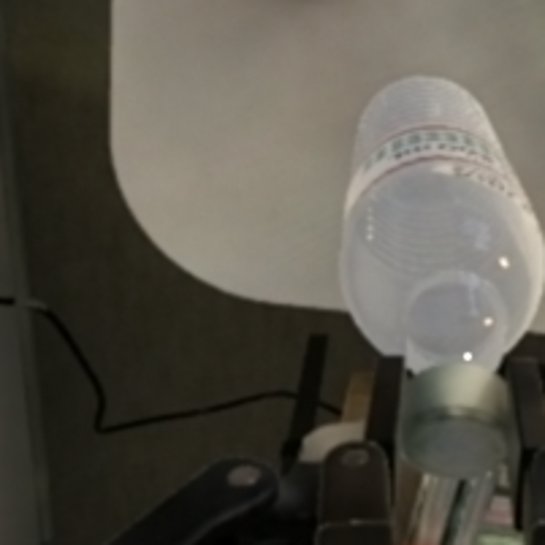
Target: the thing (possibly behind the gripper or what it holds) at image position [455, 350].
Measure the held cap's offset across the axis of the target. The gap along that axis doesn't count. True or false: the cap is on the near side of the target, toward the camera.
False
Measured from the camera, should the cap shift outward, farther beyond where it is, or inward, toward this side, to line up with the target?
Inward
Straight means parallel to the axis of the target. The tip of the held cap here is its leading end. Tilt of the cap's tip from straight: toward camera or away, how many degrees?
Toward, 14°
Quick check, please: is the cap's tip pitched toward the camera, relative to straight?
Yes
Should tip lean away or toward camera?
away
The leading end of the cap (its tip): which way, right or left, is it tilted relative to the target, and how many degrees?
Right, 8°
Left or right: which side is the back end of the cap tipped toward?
Left
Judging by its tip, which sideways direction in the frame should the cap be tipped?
Left
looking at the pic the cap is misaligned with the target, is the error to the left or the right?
to the left
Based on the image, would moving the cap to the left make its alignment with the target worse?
Yes
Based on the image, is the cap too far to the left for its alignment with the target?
Yes
